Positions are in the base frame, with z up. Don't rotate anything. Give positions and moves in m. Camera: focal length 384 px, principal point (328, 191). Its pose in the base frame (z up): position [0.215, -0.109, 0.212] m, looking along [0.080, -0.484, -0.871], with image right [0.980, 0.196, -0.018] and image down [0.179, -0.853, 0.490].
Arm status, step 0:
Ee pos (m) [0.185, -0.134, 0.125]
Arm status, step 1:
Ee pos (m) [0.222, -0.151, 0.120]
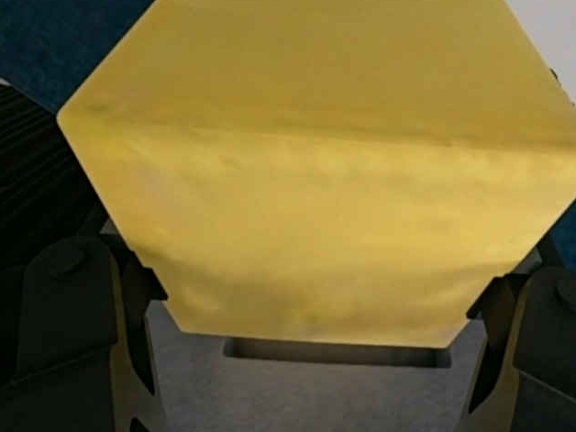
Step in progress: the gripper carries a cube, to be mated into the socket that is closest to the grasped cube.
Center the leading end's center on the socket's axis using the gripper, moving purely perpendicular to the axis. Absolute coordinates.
[0.230, -0.148, 0.117]
